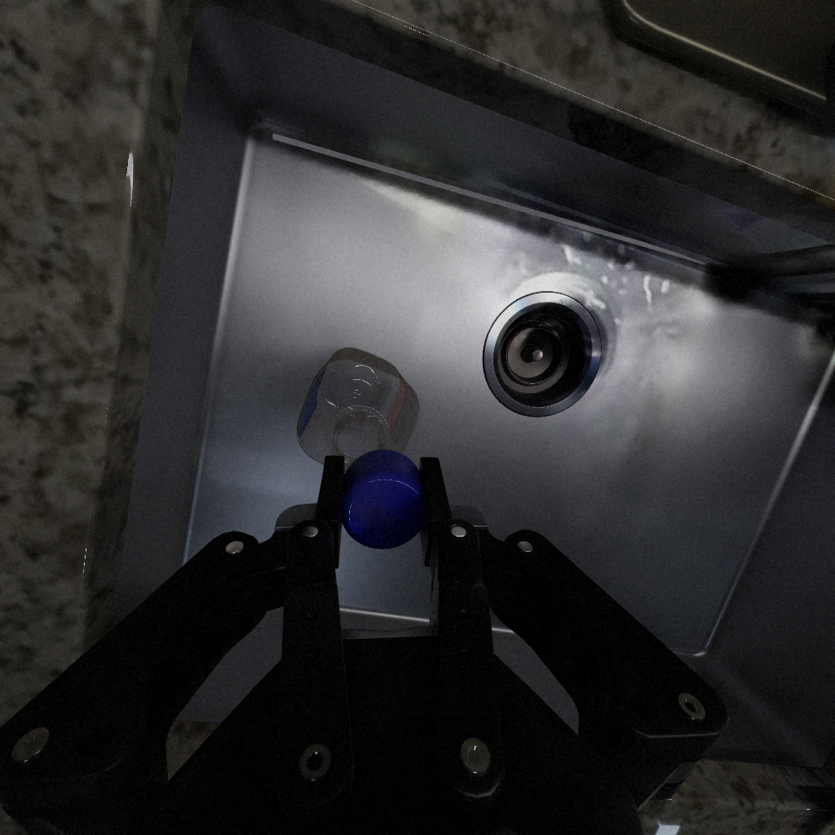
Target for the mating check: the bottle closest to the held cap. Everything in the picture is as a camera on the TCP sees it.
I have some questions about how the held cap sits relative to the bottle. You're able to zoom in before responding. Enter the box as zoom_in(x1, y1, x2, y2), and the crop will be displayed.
zoom_in(240, 360, 430, 550)
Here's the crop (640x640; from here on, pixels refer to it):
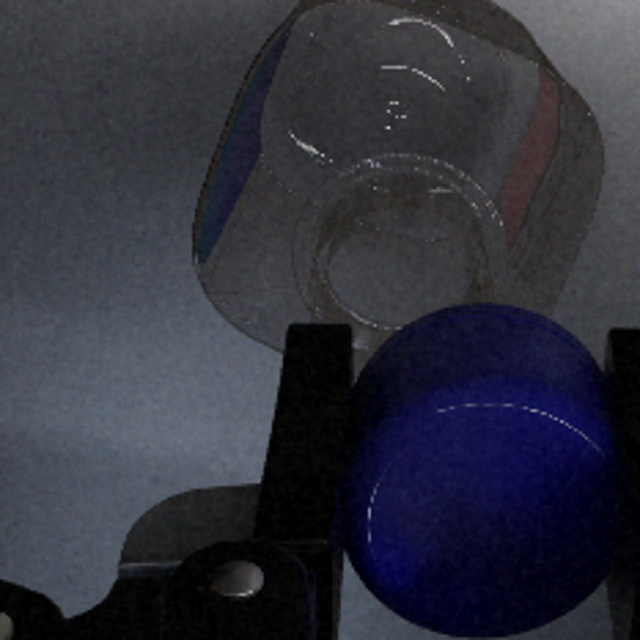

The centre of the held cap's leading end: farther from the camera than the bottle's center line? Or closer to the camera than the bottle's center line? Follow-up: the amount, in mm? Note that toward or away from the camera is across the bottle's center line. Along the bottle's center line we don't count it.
Farther, 7.1 mm

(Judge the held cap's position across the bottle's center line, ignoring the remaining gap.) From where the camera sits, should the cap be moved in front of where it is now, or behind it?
in front

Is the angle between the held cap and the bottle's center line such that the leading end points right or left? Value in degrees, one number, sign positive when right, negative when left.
1.6

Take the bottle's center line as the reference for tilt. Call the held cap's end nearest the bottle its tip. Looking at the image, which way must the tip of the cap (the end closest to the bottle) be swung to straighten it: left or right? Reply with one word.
left

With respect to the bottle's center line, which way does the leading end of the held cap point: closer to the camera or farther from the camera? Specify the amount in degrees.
Closer, 4.2 degrees

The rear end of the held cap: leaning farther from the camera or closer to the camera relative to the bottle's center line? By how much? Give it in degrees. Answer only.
Farther, 4.2 degrees

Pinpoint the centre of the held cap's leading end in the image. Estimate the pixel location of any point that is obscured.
(481, 425)

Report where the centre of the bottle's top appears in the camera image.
(401, 296)

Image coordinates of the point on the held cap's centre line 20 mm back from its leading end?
(487, 513)

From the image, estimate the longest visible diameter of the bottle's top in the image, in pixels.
188 px

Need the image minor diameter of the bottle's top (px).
175 px

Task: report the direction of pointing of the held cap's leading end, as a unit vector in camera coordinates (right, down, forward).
[-0.11, -0.30, 0.95]

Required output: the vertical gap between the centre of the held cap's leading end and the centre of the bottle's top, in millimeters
30.6 mm

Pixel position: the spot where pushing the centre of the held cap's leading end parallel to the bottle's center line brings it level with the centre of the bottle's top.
(468, 340)
